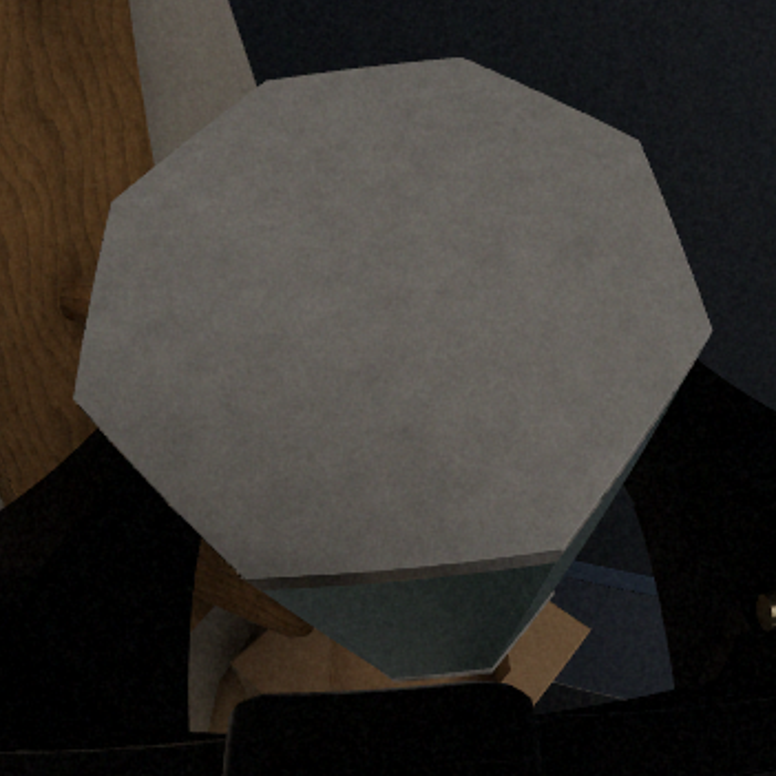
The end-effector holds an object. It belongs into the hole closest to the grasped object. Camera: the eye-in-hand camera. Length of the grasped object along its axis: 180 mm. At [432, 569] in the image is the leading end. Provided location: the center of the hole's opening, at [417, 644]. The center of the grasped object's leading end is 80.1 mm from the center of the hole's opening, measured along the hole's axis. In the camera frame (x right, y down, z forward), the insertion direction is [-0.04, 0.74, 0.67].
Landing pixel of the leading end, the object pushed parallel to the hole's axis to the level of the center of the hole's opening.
[418, 645]
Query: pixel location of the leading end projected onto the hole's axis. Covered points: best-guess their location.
[431, 568]
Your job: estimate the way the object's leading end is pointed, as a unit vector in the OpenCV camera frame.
[0.08, 0.56, 0.82]
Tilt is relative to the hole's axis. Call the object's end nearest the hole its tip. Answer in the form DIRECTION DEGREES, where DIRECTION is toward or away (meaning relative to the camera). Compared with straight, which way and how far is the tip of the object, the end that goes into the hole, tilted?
away 15
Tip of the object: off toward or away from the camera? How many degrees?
Away, 15°
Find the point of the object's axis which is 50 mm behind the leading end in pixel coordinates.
[426, 533]
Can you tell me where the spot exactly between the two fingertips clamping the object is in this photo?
[399, 366]
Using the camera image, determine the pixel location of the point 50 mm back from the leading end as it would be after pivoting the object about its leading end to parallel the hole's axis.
[445, 495]
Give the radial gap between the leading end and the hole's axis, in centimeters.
0.06 cm
